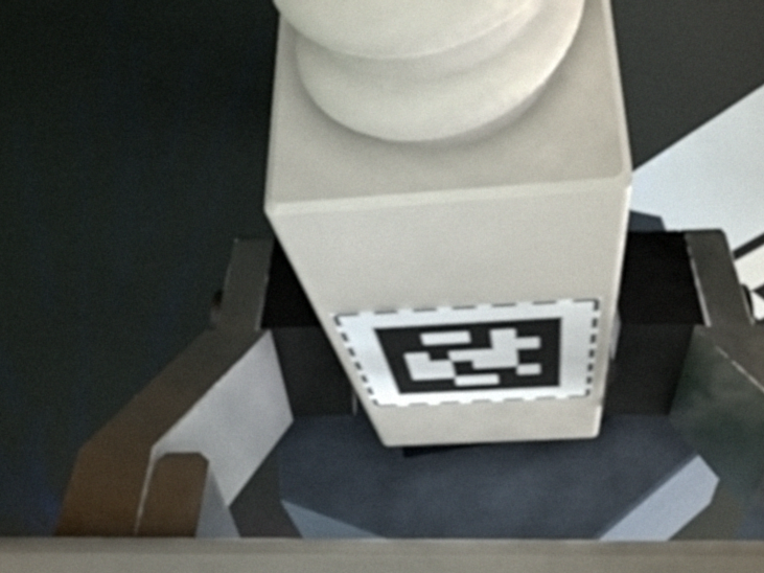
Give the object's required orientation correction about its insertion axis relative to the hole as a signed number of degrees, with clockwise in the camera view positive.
-8°

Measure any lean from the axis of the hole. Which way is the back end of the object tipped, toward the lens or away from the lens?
Toward the lens

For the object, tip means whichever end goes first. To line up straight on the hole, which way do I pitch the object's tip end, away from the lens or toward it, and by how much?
Toward the lens, 7°

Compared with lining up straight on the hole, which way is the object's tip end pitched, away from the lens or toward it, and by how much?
Away from the lens, 7°

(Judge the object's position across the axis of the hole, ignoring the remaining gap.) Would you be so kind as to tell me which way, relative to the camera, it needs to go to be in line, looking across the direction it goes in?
Away from the camera

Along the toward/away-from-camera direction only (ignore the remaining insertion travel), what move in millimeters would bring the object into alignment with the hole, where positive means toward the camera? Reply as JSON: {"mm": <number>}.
{"mm": -6.3}
